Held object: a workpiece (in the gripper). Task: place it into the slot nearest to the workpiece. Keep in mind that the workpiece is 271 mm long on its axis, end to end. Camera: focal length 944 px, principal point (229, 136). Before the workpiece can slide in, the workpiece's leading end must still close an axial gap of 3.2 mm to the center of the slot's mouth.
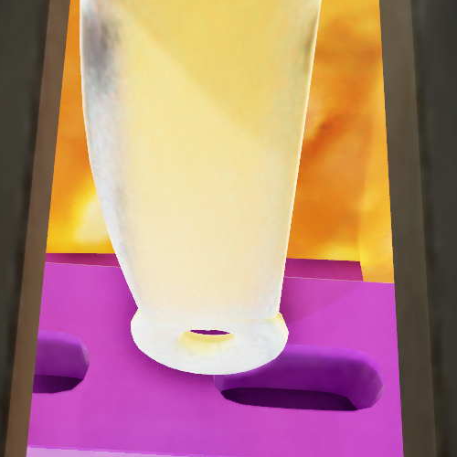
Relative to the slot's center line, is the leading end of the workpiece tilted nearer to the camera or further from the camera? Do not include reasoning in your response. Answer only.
nearer

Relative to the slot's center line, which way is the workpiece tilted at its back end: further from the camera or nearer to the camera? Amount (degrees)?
further, 8°

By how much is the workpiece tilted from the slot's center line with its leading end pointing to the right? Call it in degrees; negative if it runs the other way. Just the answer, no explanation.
2

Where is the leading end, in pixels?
(208, 365)

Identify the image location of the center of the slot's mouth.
(298, 376)

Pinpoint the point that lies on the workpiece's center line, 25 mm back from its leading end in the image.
(210, 279)

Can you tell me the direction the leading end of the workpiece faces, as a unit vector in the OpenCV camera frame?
[-0.02, 0.63, 0.77]

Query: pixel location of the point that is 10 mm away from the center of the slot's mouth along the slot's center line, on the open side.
(305, 355)

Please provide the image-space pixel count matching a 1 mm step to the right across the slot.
6.6

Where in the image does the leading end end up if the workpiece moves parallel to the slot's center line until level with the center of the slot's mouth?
(208, 372)
